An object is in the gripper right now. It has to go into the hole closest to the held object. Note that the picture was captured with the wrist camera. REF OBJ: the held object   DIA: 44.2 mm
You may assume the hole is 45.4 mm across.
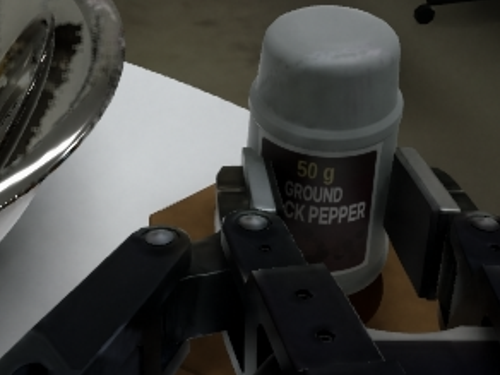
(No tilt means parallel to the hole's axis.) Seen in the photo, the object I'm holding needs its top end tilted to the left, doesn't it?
No

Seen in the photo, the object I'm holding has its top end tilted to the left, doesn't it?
Yes

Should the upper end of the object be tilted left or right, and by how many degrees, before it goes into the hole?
Right, 6 degrees

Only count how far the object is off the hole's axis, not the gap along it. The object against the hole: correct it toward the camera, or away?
toward the camera

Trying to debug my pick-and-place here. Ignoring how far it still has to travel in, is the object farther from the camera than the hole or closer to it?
Farther
